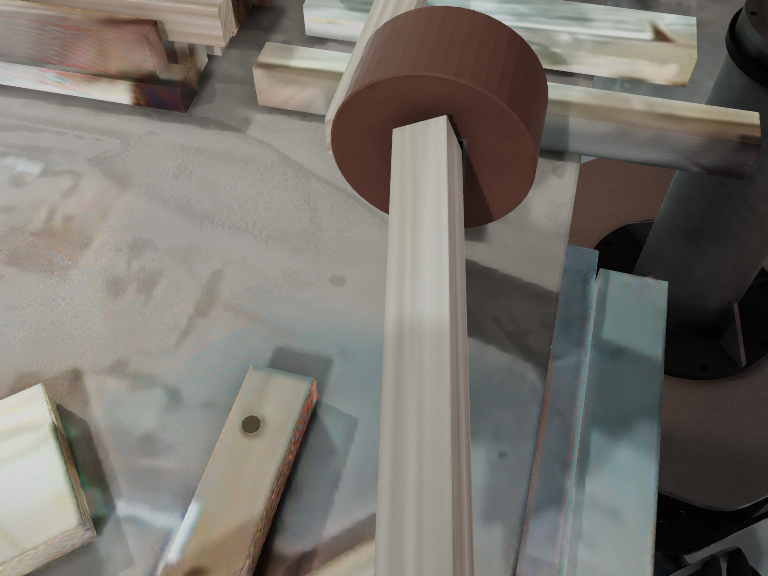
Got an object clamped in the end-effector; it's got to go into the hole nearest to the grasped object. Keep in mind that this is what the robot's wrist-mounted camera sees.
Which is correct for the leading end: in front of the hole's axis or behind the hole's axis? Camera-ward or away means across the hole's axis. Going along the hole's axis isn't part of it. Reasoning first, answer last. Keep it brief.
Leading end at (427,139), hole at (430,160)
Gap along the axis ≈ 6.4 mm
Pushed straight in, it lands at (431,126)
Its miss has a component of 32.3 px toward the viewer
Scale that way ≈ 2.22 px/mm
Offset = 32.3 / 2.22 = 14.5 mm
Final answer: in front
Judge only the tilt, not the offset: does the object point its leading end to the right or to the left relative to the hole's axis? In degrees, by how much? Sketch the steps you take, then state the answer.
Leading end at (427,139)
50 mm back along its center line: (427,265)
If it were straight, that would be at (391,258)
The difference has a component of 35.6 px to the right
At about 3.53 px/mm, that's 35.6 / 3.53 = 10.1 mm
Its back end leans asin(10.1 / 50) = 12° that way, so its leading end points to the left
Final answer: 12° left
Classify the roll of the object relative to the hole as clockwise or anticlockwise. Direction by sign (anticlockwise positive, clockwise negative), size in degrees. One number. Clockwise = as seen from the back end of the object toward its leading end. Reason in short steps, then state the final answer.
Across its leading end, its midline runs from (401,146) to (454,132)
Matched to the hole, that would run from (399,140) to (455,139)
So it's rolled about 18° anticlockwise
Final answer: 18
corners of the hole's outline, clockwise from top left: (398,133), (463,141), (461,185), (400,177)
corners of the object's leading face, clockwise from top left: (392,128), (446,114), (462,150), (410,163)
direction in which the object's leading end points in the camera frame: [0.04, -0.82, 0.57]
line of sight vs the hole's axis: 45°
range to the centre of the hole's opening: 26.4 cm
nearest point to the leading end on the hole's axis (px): (426,173)
